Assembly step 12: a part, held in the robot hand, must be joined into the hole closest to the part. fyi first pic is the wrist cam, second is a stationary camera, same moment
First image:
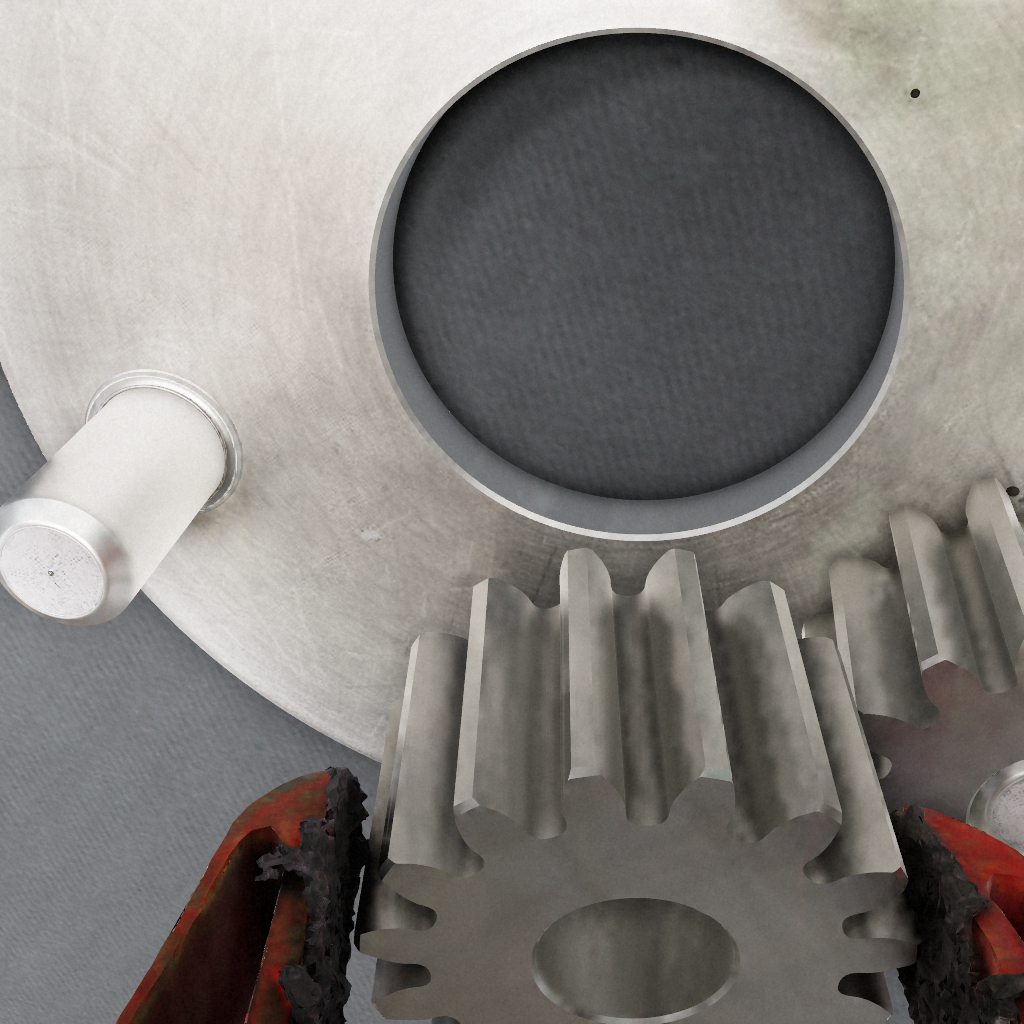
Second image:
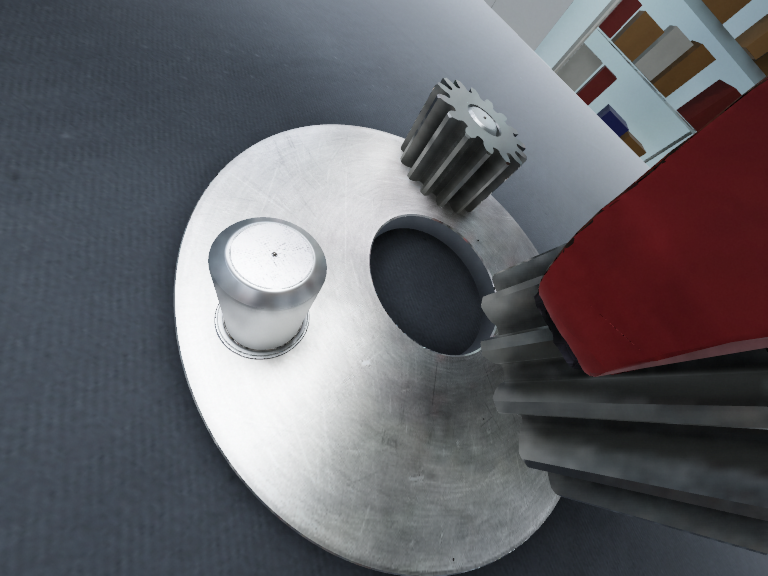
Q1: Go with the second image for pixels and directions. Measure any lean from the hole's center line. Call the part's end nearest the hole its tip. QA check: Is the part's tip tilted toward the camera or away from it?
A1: The tip is tilted 6° toward the camera.

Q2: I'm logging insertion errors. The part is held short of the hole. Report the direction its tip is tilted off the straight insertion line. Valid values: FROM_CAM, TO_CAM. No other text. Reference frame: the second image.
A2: TO_CAM

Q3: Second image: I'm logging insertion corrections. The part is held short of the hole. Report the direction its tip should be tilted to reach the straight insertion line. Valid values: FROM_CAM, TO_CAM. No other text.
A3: FROM_CAM

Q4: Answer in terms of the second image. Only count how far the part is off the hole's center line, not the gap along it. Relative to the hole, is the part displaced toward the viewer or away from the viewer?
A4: Toward the viewer

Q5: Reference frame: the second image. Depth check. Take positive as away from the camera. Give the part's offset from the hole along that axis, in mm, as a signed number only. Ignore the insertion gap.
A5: -9.7

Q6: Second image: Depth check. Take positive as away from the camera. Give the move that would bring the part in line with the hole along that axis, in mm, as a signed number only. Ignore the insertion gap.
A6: +9.7

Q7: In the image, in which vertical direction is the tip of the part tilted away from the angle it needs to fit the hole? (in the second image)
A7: Up

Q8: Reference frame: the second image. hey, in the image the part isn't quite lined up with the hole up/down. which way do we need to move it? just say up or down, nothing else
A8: up

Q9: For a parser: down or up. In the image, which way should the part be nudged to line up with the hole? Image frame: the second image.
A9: up
